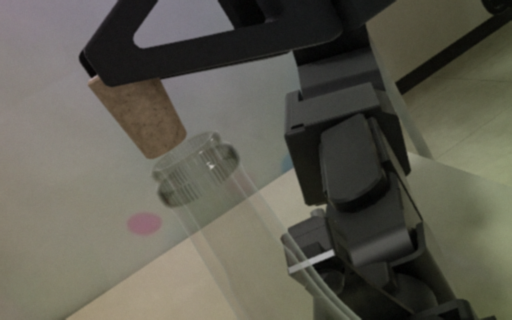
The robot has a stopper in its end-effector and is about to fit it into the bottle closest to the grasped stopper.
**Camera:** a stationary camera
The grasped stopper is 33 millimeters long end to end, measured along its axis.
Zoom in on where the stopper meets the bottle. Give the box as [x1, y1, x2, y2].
[90, 90, 250, 250]
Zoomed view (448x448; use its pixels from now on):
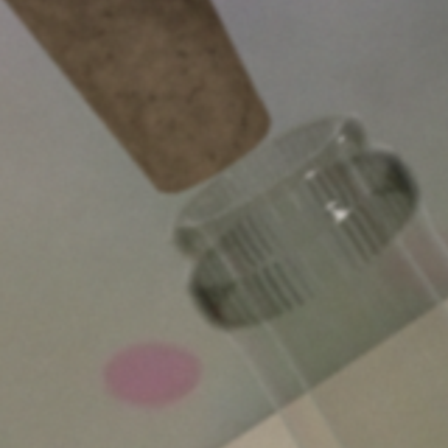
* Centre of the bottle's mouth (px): (259, 168)
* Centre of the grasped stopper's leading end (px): (218, 159)
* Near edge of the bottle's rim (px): (270, 184)
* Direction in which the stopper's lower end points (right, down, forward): [0.50, 0.82, 0.28]
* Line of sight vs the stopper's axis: 79 degrees
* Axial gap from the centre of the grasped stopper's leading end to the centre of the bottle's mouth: 2.6 mm
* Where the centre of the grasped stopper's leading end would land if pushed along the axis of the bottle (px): (229, 176)
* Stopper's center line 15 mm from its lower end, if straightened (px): (152, 60)
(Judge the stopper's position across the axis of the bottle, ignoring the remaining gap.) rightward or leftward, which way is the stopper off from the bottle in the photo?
leftward
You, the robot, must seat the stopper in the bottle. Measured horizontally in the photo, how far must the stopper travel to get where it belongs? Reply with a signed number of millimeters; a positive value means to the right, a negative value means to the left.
+3.7 mm
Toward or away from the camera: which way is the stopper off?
Away from the camera
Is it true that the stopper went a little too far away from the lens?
Yes
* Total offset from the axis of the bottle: 6.9 mm
